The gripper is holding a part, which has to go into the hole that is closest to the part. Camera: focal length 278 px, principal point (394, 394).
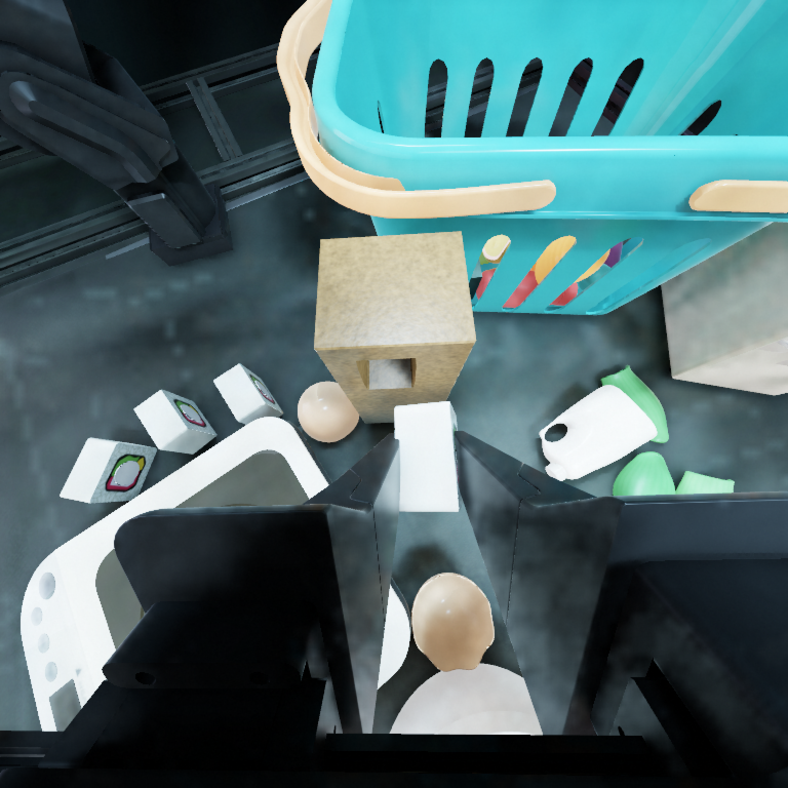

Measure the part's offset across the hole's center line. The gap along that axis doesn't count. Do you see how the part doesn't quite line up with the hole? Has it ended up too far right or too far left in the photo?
It's ended up too far right.

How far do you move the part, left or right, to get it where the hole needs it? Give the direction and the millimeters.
15.5 mm left

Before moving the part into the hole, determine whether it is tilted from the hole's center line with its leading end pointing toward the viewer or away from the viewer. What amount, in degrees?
3° toward

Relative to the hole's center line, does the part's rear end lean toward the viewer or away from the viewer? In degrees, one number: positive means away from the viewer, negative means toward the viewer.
3

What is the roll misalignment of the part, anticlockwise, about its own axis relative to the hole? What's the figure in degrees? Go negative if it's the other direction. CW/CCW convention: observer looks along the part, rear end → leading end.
14

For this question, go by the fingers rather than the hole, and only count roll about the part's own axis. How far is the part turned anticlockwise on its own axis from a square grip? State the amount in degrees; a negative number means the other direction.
13
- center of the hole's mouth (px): (388, 375)
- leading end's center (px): (428, 410)
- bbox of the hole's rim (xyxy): [354, 357, 417, 389]
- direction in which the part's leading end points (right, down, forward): [-0.03, -0.97, 0.26]
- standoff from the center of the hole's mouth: 14.8 mm
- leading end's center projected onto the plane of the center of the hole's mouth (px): (425, 376)
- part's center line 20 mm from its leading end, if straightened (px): (431, 461)
